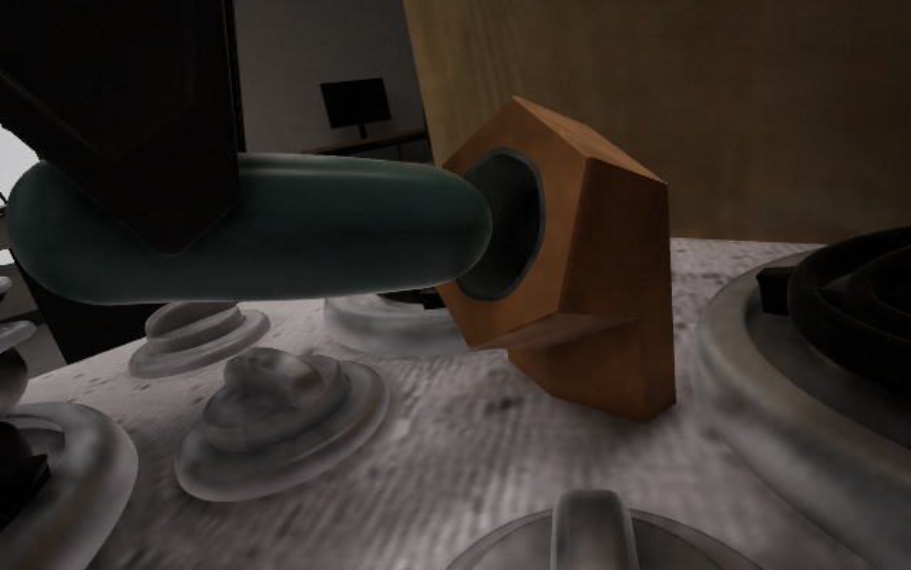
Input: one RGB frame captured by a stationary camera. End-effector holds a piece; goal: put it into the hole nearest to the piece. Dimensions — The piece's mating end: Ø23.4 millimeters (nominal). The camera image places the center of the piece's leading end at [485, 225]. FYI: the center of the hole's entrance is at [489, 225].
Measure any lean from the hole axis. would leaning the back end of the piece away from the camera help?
no

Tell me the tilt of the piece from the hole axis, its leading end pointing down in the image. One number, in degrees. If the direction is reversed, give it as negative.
-9

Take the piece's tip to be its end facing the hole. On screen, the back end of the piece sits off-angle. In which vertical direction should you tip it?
Up
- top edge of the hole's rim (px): [504, 153]
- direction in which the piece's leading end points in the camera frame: [0.90, -0.06, 0.44]
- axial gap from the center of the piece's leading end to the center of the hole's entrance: 0.9 mm
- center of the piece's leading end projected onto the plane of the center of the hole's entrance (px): [489, 226]
